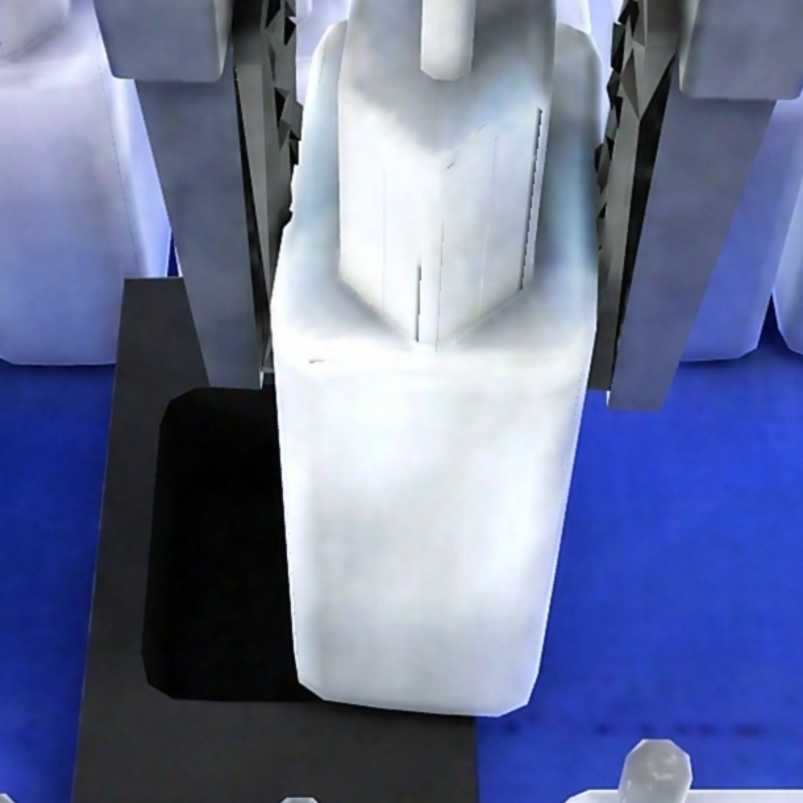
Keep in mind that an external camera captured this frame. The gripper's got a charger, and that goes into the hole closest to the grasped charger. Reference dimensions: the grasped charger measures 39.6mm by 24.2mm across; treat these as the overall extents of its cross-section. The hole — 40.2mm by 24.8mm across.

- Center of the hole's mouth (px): (265,533)
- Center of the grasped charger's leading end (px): (425,548)
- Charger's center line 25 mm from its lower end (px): (433,401)
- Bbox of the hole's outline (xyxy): [137, 382, 383, 702]
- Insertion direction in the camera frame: [0.09, 0.56, 0.82]
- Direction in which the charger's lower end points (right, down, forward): [0.07, 0.57, 0.82]
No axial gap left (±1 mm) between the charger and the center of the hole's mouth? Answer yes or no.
Yes
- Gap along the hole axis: 0.8 mm
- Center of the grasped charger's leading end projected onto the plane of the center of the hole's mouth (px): (425,552)
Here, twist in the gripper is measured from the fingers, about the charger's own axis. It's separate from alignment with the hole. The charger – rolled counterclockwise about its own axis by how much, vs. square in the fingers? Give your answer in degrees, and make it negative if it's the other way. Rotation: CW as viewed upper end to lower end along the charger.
-1
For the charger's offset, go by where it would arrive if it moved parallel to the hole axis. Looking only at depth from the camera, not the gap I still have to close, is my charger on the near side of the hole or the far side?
It's on the near side.
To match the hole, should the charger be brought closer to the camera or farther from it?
Farther
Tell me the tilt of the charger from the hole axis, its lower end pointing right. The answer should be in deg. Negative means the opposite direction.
-1
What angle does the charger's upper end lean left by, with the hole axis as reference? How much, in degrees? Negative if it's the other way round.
-1
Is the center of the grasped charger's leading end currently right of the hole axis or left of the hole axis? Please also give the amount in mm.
16.8 mm right
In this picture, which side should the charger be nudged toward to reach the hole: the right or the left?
It should be nudged toward the left.
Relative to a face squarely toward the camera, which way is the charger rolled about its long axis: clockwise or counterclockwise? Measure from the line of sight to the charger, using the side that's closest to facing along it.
Clockwise
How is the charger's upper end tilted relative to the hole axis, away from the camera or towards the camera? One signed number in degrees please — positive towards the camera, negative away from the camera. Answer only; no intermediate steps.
-1
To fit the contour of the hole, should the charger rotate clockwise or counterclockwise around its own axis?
Counterclockwise
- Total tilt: 1 degree
